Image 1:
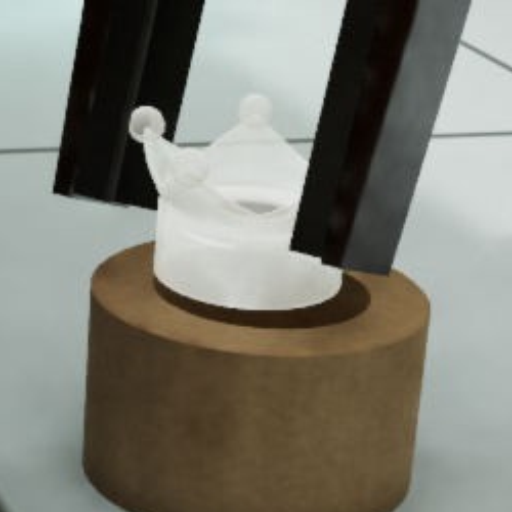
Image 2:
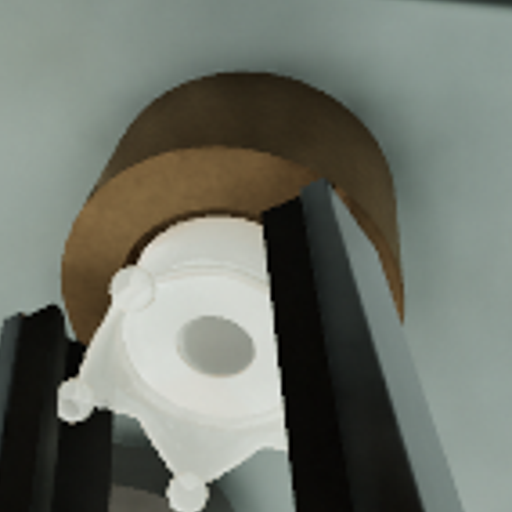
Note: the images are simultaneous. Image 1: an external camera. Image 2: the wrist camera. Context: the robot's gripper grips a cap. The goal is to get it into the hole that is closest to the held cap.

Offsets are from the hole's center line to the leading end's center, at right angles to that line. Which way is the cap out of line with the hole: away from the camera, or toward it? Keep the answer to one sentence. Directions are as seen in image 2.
It is out of line toward the camera.

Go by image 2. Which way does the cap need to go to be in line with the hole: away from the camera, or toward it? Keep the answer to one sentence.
It needs to go away from the camera.

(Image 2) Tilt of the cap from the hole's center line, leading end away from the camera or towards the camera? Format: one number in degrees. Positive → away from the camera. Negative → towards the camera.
0

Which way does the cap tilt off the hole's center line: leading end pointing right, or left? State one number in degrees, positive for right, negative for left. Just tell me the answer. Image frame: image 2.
1
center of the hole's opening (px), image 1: (262,288)
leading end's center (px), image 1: (247,276)
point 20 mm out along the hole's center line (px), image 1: (270,197)
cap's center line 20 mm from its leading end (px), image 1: (255,184)
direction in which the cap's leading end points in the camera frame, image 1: [-0.12, 0.91, 0.39]
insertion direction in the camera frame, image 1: [-0.11, 0.92, 0.38]
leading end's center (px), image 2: (226,300)
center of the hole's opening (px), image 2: (225,305)
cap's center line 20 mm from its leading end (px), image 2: (211,365)
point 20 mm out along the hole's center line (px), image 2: (211,369)
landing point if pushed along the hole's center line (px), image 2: (228,292)
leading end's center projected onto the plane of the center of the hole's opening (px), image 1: (246,289)
